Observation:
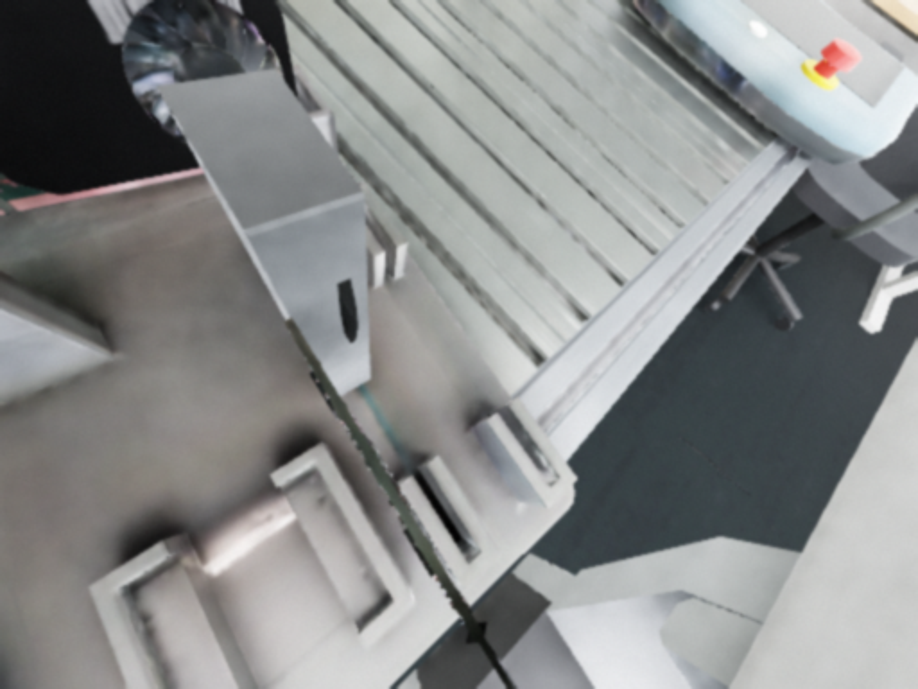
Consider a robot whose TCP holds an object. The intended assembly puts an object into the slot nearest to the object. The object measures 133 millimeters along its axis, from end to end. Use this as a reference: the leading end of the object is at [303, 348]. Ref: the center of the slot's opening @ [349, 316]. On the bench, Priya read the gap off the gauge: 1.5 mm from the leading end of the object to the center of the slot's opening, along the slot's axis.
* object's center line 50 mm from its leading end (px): [427, 555]
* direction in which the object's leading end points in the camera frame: [-0.57, -0.81, 0.17]
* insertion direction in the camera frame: [-0.57, -0.80, 0.18]
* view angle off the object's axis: 67°
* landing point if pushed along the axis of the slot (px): [300, 343]
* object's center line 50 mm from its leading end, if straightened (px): [427, 555]
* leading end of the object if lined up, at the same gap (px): [352, 322]
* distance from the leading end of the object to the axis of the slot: 12.1 mm
